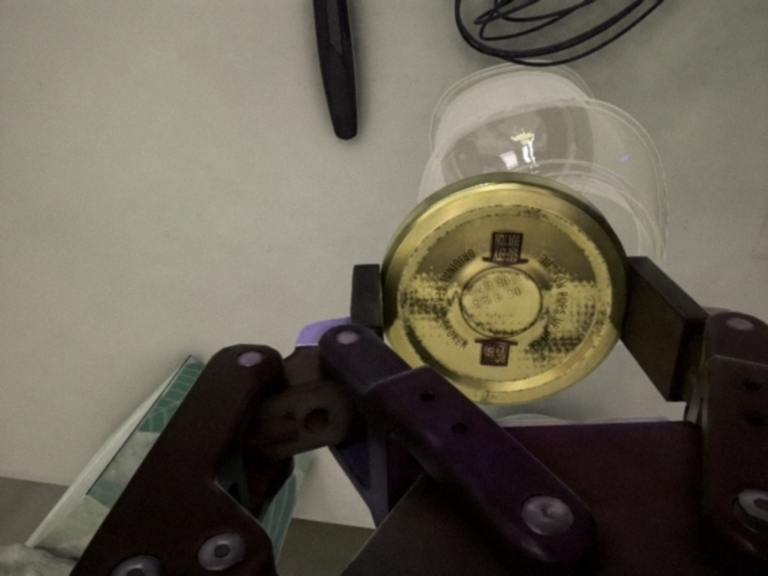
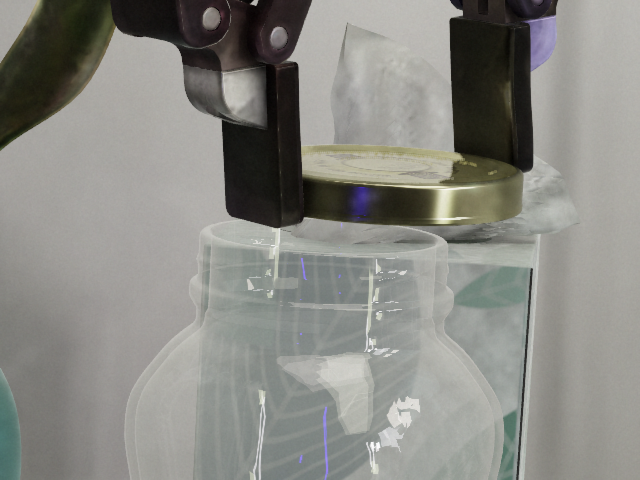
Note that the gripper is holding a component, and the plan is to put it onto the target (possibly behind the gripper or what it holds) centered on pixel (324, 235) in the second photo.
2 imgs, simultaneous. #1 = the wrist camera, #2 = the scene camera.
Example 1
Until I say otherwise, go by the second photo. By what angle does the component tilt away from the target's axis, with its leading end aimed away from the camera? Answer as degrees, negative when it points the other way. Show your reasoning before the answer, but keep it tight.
If it were straight, the component would be seen about 82° from end-on
It's seen about 81° from end-on
Its tail end leans 82 - 81 = 1° toward the camera, so its leading end points away from the camera
Answer: 1
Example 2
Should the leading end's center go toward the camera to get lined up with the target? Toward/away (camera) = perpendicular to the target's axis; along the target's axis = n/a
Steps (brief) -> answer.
The second photo: leading end at (382,202), target at (324,235)
The first photo: leading end at (499,289), target at (558,280)
Let g be the gap along the axis, d the offset away from the second photo's camera, and s the offset to the right in the second photo
s ≈ 13.4 mm
In the second photo it looks 8.4 mm out along the axis: 0.99 g + 0.15 d = 8.4
In the first photo it looks -15.9 mm across the axis (right is positive): -0.88 d - 0.47 s = -15.9
Solving: g = 6.8 mm, d = 10.9 mm
Answer: yes
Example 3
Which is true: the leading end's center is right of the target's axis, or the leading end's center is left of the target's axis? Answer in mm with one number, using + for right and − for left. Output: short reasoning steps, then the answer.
Leading end at (382,202), target at (324,235)
Gap along the axis ≈ 6.9 mm
Pushed straight on, it lands at (381,231)
Its miss has a component of 56.5 px right
Scale that way ≈ 4.22 px/mm
Offset = 56.5 / 4.22 = 13.4 mm
Answer: 13.4
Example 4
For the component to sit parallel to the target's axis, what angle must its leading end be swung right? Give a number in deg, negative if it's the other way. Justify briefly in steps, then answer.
Leading end at (382,202)
10 mm back along its center line: (384,161)
If it were straight, that would be at (384,160)
The difference has a component of 0.1 px right
At about 4.2 px/mm, that's 0.1 / 4.2 = 0.0 mm
Its tail end leans asin(0.0 / 10) = 0° that way
Answer: 0
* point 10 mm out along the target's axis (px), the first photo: (564,296)
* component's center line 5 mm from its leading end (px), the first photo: (500,297)
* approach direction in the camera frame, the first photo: [0.11, -0.45, 0.89]
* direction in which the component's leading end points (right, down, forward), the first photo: [0.10, -0.43, 0.90]
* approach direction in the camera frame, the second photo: [-0.05, 0.99, 0.15]
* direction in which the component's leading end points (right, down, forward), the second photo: [-0.05, 0.98, 0.17]
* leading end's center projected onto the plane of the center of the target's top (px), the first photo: (497,278)
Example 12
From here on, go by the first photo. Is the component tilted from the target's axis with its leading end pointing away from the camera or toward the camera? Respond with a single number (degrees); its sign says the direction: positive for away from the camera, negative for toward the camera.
1
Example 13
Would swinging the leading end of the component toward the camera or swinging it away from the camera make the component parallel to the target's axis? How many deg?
toward, 1°
